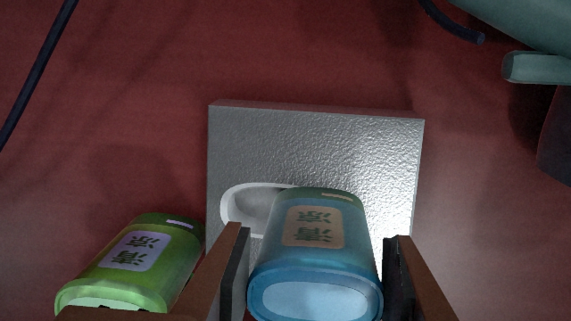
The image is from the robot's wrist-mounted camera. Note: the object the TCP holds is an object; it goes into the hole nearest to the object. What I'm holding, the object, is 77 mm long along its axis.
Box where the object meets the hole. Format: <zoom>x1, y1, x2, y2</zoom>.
<zoom>180, 31, 470, 321</zoom>
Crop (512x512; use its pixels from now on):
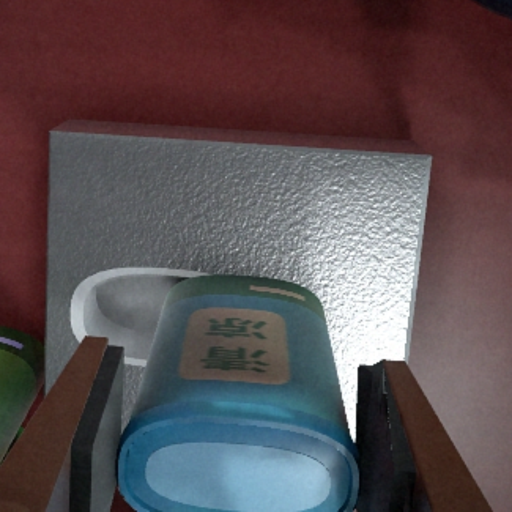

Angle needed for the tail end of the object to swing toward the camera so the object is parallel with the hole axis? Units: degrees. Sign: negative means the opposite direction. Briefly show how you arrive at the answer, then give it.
Leading end at (243, 316)
50 mm back along its center line: (240, 406)
If it were straight, that would be at (240, 400)
The difference has a component of 5.6 px away from the camera
At about 4.9 px/mm, that's 5.6 / 4.9 = 1.1 mm
Its tail end leans asin(1.1 / 50) = 1° that way, so its leading end points toward the camera
Answer: 1

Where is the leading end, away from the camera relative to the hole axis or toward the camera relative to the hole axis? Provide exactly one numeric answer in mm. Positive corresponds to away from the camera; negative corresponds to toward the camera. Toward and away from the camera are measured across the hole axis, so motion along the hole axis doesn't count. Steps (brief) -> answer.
Leading end at (243, 316), hole at (164, 318)
Gap along the axis ≈ 1.7 mm
Pushed straight in, it lands at (243, 314)
Its miss has a component of 16.9 px toward the camera
Scale that way ≈ 3.88 px/mm
Offset = 16.9 / 3.88 = 4.4 mm
Answer: -4.4
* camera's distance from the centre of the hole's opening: 23.0 cm
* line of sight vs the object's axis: 20°
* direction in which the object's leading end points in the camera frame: [0.07, -0.25, 0.97]
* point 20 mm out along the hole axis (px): (156, 347)
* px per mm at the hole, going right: 4.1
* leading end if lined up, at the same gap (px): (163, 321)
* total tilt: 1°
